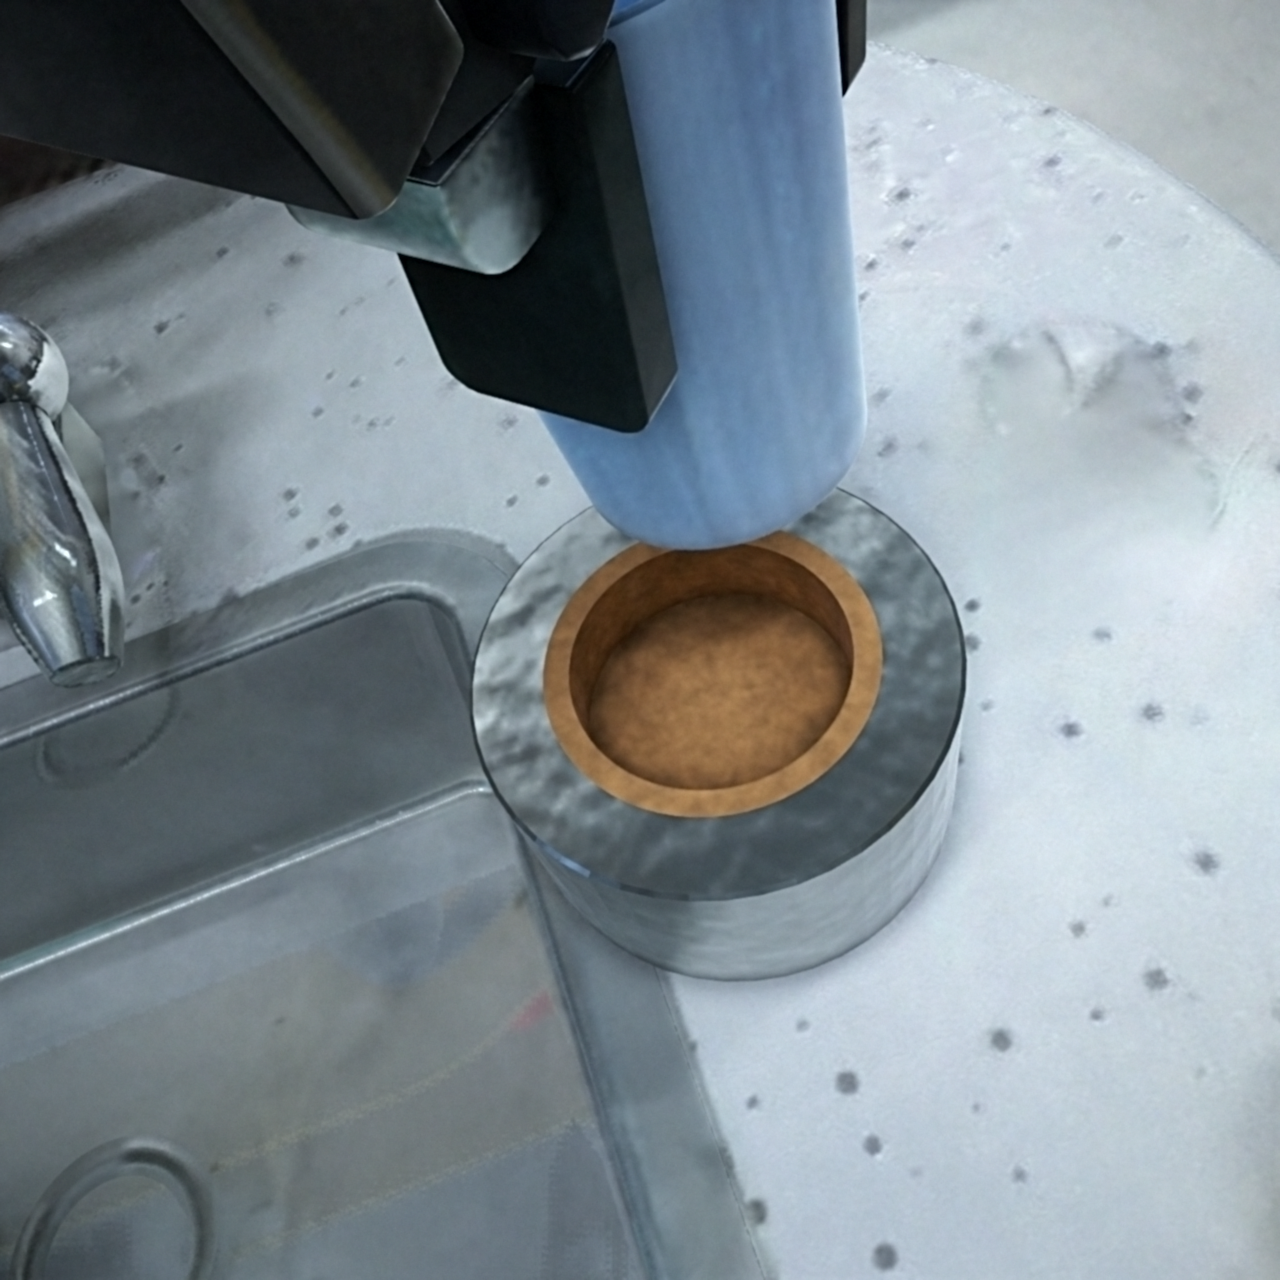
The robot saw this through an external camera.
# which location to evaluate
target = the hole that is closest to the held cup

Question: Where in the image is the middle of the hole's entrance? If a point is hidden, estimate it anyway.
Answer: (708, 658)
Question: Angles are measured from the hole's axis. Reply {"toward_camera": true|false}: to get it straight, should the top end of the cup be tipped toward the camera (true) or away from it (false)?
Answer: {"toward_camera": true}
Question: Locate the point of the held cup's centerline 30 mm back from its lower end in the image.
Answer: (660, 253)
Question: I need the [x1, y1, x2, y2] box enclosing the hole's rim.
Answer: [569, 542, 853, 789]
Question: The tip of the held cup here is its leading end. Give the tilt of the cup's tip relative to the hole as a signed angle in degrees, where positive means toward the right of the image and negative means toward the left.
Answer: +6°
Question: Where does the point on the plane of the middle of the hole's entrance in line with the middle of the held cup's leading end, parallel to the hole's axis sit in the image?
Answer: (742, 553)
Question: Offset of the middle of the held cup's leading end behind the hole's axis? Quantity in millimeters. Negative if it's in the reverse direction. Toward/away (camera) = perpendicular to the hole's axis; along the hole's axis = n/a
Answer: 17
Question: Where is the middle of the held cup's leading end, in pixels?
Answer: (722, 441)
